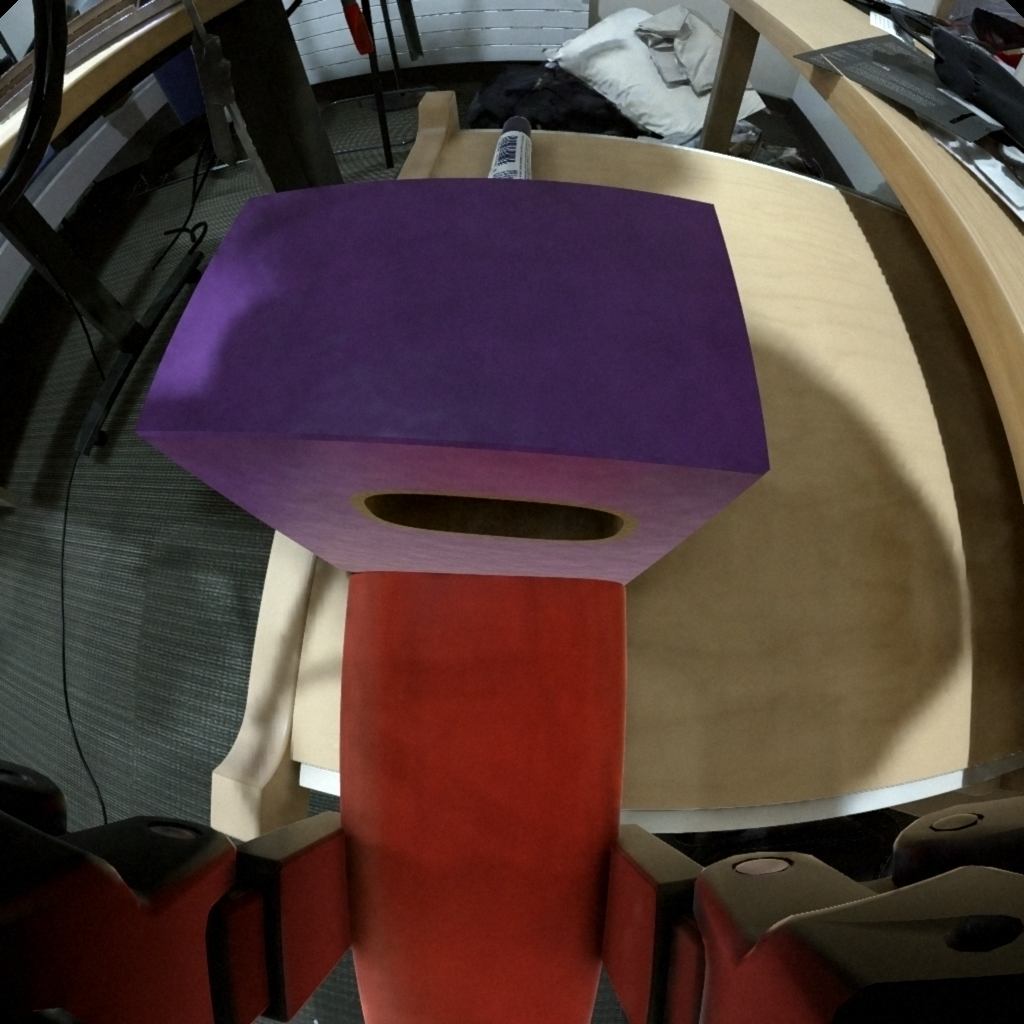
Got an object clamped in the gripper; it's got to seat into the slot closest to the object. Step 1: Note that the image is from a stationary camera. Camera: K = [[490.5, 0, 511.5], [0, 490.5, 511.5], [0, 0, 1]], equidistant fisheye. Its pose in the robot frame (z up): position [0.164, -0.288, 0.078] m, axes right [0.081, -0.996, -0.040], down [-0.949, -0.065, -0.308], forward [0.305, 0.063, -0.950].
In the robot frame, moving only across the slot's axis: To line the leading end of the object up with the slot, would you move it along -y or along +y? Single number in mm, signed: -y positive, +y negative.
0
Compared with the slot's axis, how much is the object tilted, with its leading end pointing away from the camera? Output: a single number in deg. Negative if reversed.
2
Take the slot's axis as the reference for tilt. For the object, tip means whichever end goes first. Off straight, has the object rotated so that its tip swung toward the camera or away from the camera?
Away from the camera
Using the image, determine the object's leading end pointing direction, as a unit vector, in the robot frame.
[1.00, 0.06, -0.02]
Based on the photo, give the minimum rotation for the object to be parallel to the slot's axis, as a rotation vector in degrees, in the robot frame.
[0, -1, -3]
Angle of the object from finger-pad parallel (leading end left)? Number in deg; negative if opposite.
1
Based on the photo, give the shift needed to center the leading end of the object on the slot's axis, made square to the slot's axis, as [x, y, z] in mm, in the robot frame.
[0.0, 0.4, -4.3]
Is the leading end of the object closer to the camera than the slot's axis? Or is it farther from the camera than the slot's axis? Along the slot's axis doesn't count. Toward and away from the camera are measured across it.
Closer
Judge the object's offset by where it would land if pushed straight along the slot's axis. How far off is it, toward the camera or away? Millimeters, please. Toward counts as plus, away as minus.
+4 mm
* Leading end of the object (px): (486, 585)
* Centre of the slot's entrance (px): (492, 519)
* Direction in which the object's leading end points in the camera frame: [0.02, -0.94, 0.33]
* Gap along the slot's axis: 12 mm
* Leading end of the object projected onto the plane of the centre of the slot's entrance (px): (493, 511)
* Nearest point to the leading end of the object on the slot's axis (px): (486, 589)
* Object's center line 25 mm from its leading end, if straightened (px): (471, 747)
